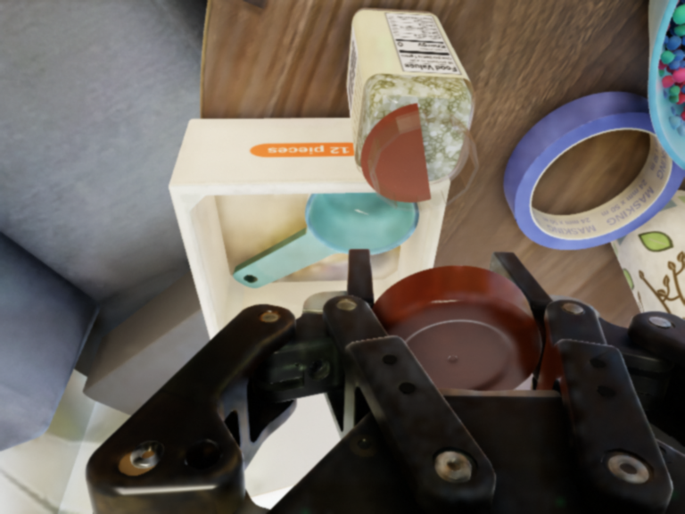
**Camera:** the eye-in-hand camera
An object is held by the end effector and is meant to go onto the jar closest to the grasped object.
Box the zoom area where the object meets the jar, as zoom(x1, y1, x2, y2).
zoom(240, 40, 610, 410)
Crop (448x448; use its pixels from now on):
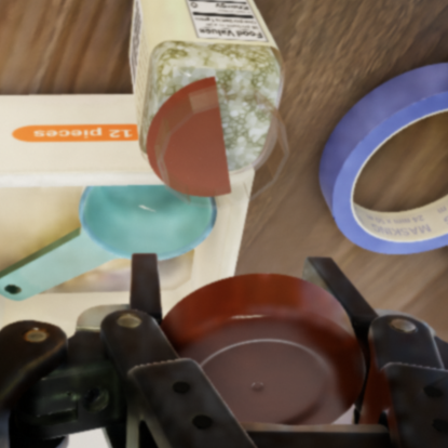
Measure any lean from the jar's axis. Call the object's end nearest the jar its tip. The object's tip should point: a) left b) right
a
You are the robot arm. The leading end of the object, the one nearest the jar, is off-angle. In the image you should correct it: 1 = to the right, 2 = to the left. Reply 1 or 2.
2
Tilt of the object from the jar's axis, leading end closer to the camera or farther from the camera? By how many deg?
7° farther
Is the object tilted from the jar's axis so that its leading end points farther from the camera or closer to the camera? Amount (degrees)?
7° farther
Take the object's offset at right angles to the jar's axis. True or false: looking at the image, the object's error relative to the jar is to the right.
False
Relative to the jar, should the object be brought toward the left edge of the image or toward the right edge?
It should be brought toward the right edge.
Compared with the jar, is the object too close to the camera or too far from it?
Too far
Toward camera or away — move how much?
4.4 mm toward the camera.
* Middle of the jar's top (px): (222, 158)
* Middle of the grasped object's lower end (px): (249, 348)
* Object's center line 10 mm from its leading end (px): (256, 382)
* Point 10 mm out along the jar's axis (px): (228, 179)
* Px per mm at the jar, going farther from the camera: 2.7
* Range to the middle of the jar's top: 18.7 cm
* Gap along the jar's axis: 64.8 mm
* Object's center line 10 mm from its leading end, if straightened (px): (259, 385)
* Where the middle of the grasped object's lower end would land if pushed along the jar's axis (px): (206, 176)
